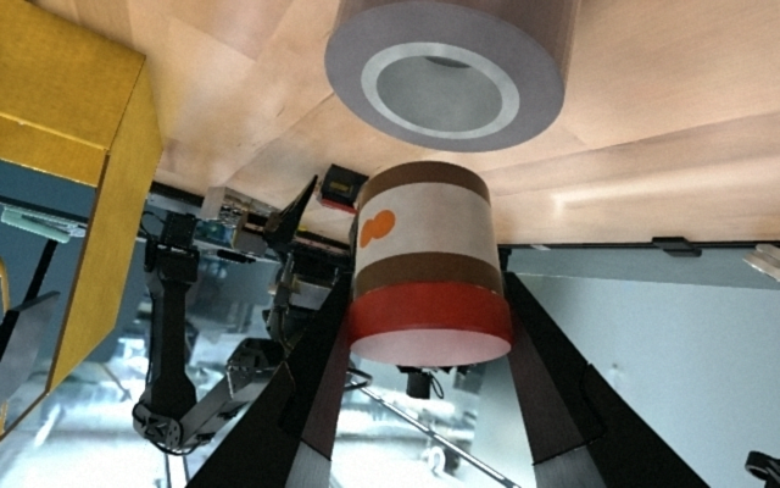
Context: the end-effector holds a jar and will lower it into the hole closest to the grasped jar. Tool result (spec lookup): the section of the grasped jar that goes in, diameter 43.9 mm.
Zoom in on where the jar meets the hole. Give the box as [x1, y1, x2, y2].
[340, 0, 760, 420]
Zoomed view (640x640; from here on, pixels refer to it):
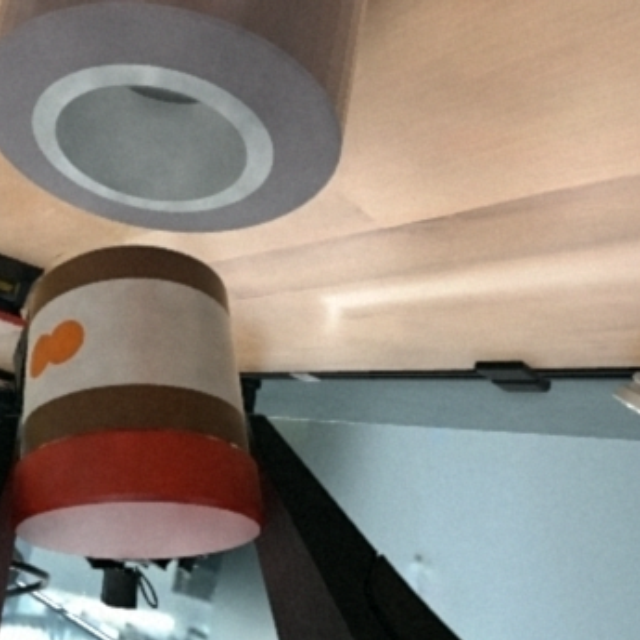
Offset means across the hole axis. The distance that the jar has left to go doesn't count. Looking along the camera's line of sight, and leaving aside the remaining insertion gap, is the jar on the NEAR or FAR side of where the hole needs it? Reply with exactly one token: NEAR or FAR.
NEAR
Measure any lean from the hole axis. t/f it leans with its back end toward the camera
true
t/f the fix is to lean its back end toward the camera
false
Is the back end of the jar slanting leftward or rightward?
It slants rightward.
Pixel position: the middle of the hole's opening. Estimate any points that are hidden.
[148, 152]
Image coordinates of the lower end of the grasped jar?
[127, 303]
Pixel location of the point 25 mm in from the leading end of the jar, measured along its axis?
[130, 402]
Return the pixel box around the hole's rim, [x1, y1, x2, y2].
[55, 85, 246, 201]
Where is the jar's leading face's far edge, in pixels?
[121, 352]
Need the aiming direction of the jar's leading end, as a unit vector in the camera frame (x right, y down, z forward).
[0.02, -0.88, 0.48]
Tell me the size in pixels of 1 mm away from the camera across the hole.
2.3
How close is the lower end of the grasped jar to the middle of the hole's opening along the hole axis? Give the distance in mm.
39.3 mm
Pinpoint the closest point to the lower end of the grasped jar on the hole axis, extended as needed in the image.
[112, 303]
